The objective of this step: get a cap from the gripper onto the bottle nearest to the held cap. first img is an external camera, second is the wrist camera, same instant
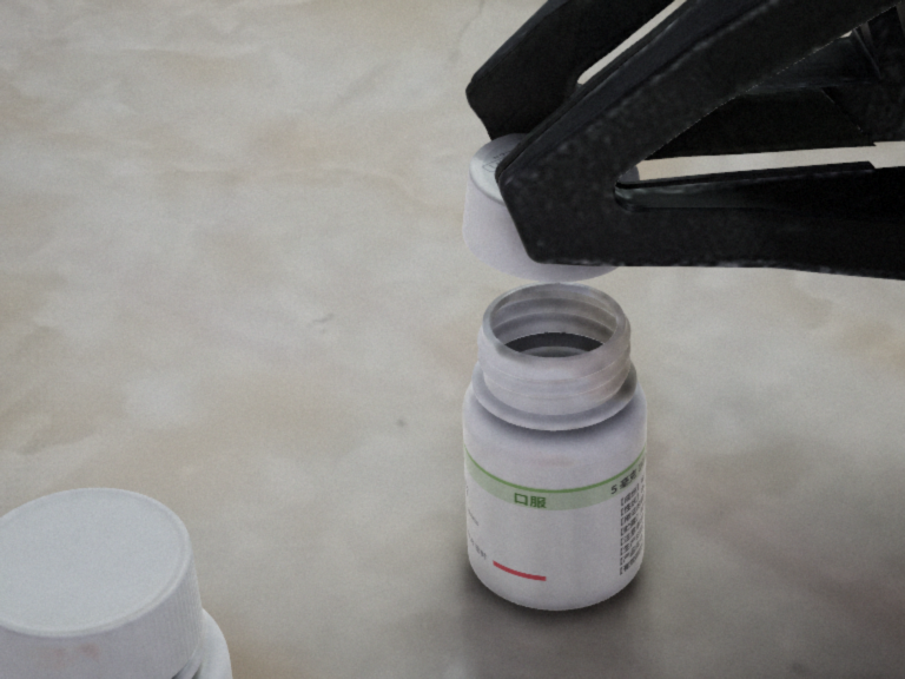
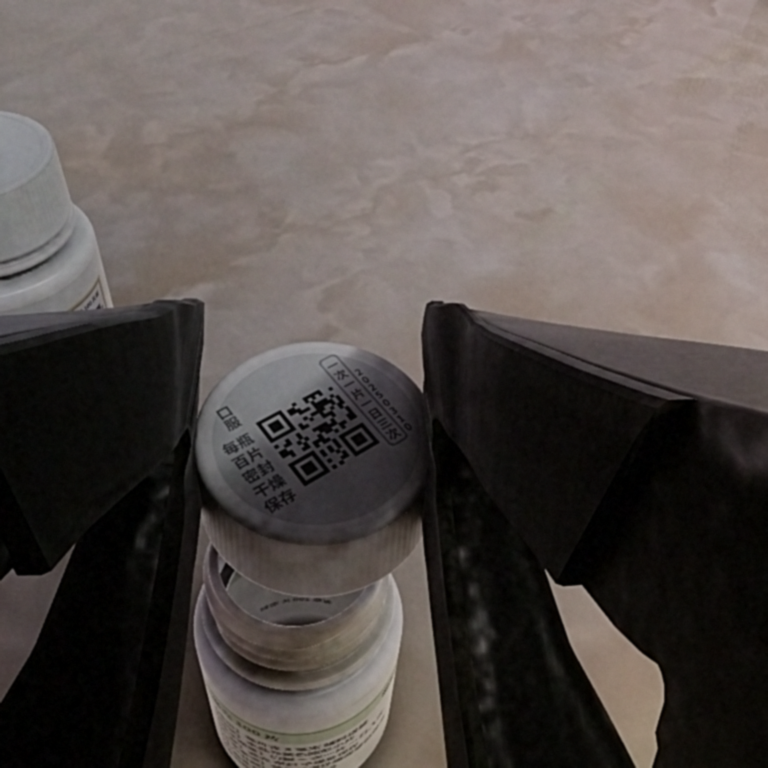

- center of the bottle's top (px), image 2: [297, 553]
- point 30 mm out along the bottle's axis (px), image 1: [553, 148]
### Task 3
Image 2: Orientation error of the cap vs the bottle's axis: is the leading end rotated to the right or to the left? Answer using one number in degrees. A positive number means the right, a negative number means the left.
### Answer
-0.1
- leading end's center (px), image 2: [317, 489]
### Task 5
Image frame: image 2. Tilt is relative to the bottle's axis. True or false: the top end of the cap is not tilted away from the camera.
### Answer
True
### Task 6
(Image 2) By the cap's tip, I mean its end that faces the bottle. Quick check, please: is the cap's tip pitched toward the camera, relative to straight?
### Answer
No
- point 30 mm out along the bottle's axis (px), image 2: [291, 394]
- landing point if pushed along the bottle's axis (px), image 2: [317, 551]
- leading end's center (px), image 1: [549, 235]
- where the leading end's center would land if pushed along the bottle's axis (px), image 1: [550, 310]
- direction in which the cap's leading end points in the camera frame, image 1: [-0.04, 0.82, 0.56]
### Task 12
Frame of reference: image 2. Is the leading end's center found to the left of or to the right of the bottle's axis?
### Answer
right
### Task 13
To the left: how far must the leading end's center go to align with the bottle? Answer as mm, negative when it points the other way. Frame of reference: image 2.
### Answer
2.5
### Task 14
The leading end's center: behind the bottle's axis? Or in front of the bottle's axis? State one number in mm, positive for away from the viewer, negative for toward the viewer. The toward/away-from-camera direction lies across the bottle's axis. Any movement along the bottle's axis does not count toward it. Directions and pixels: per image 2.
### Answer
0.1
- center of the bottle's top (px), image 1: [554, 319]
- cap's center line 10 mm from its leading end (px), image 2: [317, 439]
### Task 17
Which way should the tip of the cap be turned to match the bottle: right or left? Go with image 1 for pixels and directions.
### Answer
Right
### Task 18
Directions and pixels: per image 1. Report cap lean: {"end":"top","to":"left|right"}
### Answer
{"end":"top","to":"right"}
